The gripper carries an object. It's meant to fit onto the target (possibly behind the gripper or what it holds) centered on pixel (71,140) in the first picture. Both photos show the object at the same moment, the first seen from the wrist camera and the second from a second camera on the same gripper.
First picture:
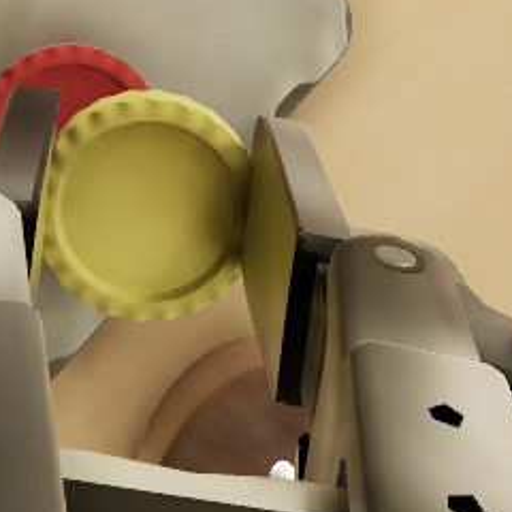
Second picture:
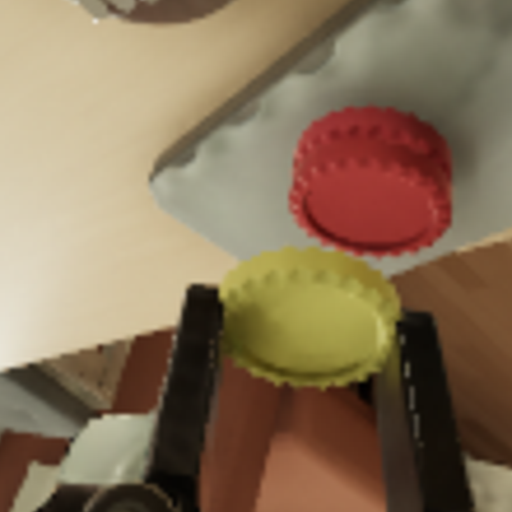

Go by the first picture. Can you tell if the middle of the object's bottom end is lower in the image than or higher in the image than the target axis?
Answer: Lower

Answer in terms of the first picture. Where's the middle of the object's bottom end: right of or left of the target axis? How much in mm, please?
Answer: 8.9 mm right

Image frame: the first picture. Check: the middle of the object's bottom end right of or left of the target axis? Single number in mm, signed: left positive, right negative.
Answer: -8.9

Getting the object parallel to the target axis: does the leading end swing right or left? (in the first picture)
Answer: Left

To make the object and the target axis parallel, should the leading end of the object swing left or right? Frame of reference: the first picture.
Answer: Left

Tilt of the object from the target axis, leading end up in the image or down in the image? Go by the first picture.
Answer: Up

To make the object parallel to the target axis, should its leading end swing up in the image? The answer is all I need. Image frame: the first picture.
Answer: No
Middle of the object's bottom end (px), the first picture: [146, 197]
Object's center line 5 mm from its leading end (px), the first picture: [147, 210]
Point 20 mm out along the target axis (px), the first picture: [82, 161]
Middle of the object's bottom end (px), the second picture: [306, 307]
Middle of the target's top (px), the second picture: [367, 213]
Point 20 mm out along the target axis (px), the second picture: [359, 301]
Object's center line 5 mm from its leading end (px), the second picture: [305, 331]
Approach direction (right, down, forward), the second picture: [0.22, -0.73, 0.65]
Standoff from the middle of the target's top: 25.0 mm
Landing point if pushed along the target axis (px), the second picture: [322, 195]
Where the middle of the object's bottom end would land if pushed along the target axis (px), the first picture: [123, 167]

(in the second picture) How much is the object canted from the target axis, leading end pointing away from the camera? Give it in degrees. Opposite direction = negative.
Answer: 9

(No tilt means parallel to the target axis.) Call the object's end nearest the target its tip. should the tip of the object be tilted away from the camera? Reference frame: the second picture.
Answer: no
